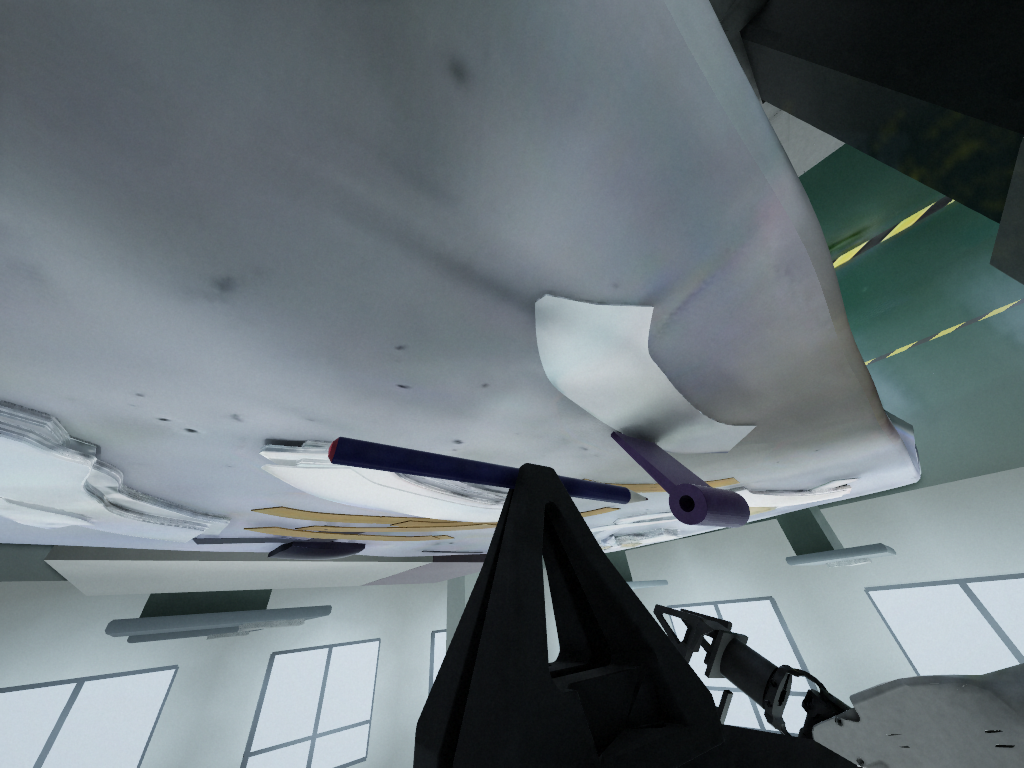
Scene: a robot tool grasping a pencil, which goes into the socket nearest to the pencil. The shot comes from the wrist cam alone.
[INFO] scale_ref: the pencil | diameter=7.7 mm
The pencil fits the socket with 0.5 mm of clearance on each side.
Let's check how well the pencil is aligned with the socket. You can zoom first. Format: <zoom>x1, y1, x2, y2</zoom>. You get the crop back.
<zoom>580, 440, 740, 600</zoom>
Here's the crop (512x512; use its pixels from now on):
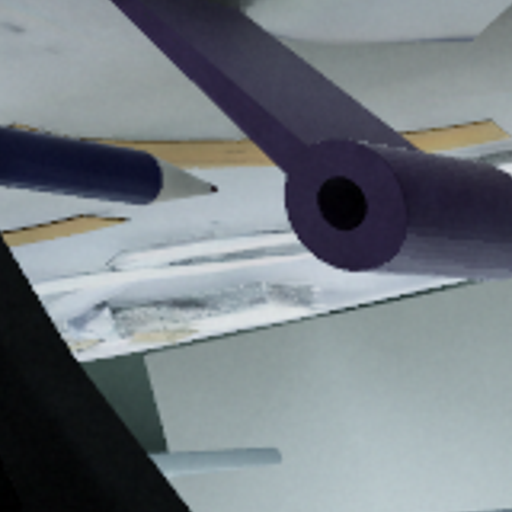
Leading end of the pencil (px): [217, 189]
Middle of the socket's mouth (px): [341, 203]
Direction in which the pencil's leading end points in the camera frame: [0.84, 0.27, 0.48]
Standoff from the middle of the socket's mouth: 37 mm
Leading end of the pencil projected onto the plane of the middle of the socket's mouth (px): [354, 205]
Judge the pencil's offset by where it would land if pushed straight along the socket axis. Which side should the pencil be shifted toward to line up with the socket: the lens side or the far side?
the far side
